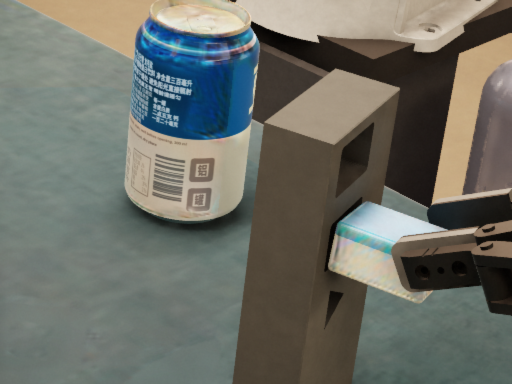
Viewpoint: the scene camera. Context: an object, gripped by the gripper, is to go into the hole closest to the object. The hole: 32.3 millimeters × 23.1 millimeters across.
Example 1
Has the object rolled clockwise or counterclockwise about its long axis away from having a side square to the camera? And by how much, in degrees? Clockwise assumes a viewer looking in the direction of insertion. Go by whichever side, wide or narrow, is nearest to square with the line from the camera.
counterclockwise, 26°

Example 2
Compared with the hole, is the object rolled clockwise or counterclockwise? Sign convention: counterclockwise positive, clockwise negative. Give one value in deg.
-5

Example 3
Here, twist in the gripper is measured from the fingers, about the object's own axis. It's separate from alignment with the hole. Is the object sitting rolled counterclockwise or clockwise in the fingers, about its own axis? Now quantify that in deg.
clockwise, 6°

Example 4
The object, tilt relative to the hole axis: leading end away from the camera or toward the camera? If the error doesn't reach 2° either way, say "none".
none

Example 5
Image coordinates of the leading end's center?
[345, 233]

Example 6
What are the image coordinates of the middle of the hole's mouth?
[343, 234]

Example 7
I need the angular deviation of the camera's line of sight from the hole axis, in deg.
72°

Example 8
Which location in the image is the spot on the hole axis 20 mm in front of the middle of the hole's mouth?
[387, 249]

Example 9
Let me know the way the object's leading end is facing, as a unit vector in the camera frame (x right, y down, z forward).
[-0.88, -0.32, 0.35]
